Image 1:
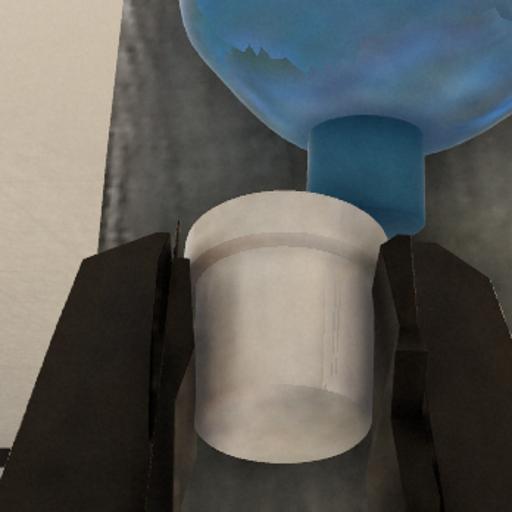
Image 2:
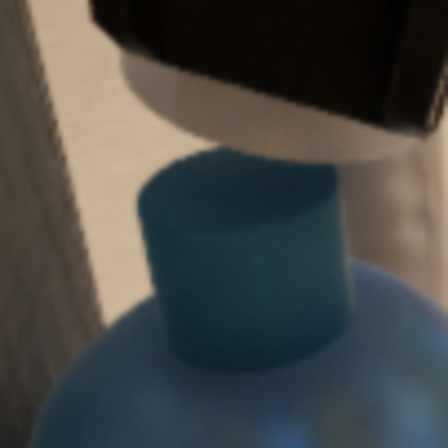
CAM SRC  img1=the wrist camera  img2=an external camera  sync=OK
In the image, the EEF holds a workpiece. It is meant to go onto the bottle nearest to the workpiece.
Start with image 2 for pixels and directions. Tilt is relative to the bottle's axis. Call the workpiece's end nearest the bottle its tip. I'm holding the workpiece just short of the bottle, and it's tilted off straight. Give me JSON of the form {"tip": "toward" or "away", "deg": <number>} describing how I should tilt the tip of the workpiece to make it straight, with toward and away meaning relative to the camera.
{"tip": "toward", "deg": 5}

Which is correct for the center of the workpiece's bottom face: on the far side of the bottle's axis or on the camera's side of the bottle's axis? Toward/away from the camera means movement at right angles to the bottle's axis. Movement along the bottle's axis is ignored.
far side

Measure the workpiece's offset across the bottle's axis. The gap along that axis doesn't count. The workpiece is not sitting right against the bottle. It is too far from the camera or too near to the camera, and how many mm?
Too far from the camera, by 9 mm.

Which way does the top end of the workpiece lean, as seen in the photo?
Right
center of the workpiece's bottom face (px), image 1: (288, 247)
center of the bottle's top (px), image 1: (365, 225)
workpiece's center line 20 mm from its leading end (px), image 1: (283, 399)
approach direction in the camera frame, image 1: [0.02, -0.89, 0.45]
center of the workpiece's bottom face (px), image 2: (280, 87)
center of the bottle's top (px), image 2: (238, 182)
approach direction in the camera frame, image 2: [0.03, 0.89, 0.46]
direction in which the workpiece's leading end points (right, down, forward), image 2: [-0.25, 0.85, 0.46]
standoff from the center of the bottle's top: 4 mm
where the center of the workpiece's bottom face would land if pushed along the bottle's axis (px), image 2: (286, 128)
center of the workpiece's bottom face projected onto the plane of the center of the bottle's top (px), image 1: (289, 219)
